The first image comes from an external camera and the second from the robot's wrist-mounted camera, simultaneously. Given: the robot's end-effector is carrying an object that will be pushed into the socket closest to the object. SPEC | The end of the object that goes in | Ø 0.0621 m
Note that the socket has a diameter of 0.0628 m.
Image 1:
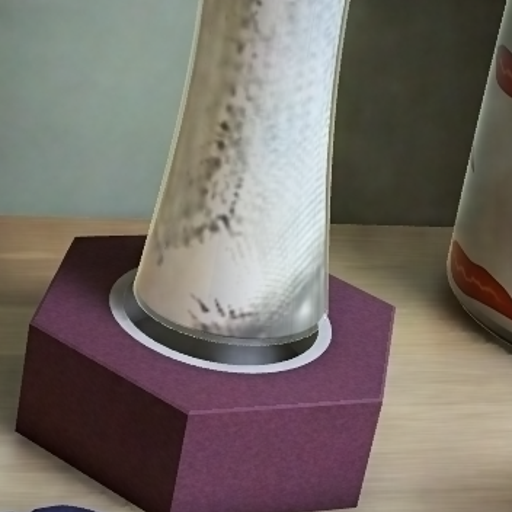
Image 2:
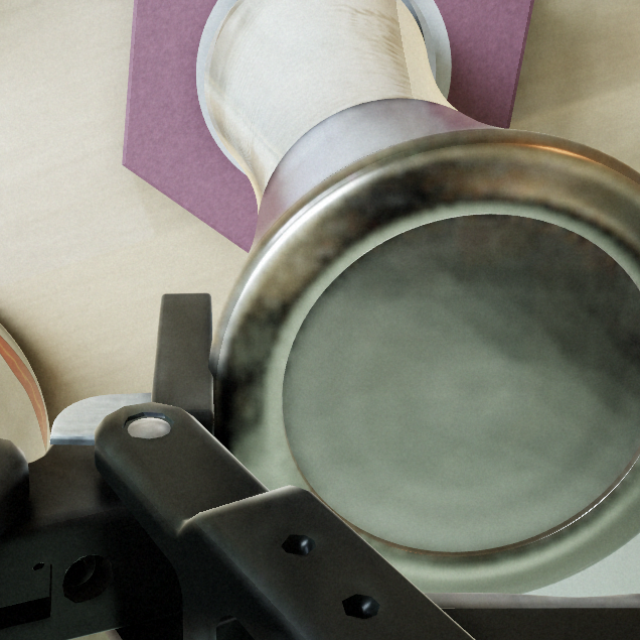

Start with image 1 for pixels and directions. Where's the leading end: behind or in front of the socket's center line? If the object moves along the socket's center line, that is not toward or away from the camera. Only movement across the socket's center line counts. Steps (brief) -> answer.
Leading end at (230, 301), socket at (221, 313)
Gap along the axis ≈ 3.9 mm
Pushed straight in, it lands at (228, 312)
Its miss has a component of 1.9 px away from the viewer
Scale that way ≈ 1.5 px/mm
Offset = 1.9 / 1.5 = 1.3 mm
So: Behind

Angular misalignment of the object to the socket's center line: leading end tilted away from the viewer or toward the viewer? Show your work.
Leading end at (230, 301)
50 mm back along its center line: (251, 153)
If it were straight, that would be at (258, 157)
The difference has a component of 3.2 px away from the viewer
At about 1.31 px/mm, that's 3.2 / 1.31 = 2.4 mm
Its back end leans asin(2.4 / 50) = 3° that way, so its leading end points toward the viewer
So: Toward
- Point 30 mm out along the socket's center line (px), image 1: (237, 228)
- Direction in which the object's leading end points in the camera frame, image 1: [-0.13, 0.89, 0.43]
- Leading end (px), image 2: (315, 81)
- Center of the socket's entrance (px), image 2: (323, 74)
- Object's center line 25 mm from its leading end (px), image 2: (325, 101)
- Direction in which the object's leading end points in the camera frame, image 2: [0.00, -0.40, 0.92]
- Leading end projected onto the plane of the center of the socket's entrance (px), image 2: (314, 79)
